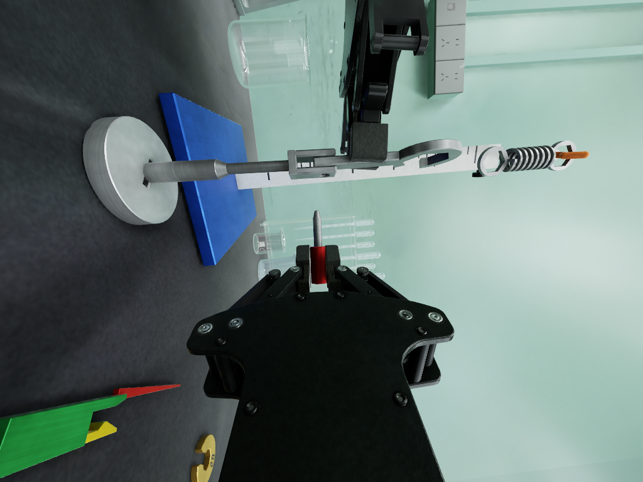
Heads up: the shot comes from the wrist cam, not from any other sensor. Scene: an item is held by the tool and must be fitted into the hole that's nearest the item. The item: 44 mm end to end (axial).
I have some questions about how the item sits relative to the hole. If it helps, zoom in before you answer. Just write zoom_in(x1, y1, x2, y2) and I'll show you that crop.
zoom_in(250, 160, 370, 280)
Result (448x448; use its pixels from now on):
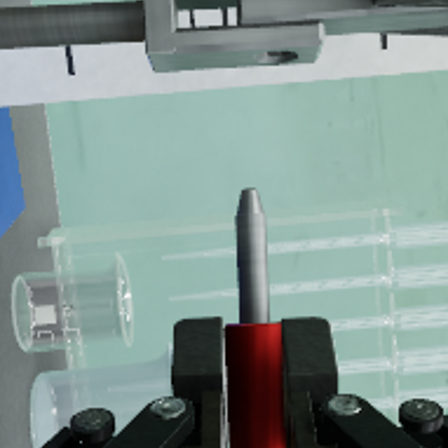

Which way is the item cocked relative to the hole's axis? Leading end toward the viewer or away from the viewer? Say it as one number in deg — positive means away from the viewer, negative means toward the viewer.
1

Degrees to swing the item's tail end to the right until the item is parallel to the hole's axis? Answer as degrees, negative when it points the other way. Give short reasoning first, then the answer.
Leading end at (249, 189)
30 mm back along its center line: (257, 374)
If it were straight, that would be at (260, 373)
The difference has a component of 3.6 px to the left
At about 6.17 px/mm, that's 3.6 / 6.17 = 0.6 mm
Its tail end leans asin(0.6 / 30) = 1° that way, so its leading end points to the right
Answer: 1

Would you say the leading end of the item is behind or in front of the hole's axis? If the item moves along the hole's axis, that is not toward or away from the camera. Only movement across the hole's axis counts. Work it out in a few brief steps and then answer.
Leading end at (249, 189), hole at (276, 56)
Gap along the axis ≈ 18.5 mm
Pushed straight in, it lands at (242, 74)
Its miss has a component of 15.7 px away from the viewer
Scale that way ≈ 1.61 px/mm
Offset = 15.7 / 1.61 = 9.8 mm
Answer: behind

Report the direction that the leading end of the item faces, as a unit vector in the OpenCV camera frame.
[-0.04, -1.00, 0.00]

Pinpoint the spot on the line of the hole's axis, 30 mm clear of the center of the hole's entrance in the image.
(288, 255)

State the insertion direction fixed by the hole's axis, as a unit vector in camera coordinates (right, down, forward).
[-0.06, -1.00, -0.01]

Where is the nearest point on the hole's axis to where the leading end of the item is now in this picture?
(283, 179)
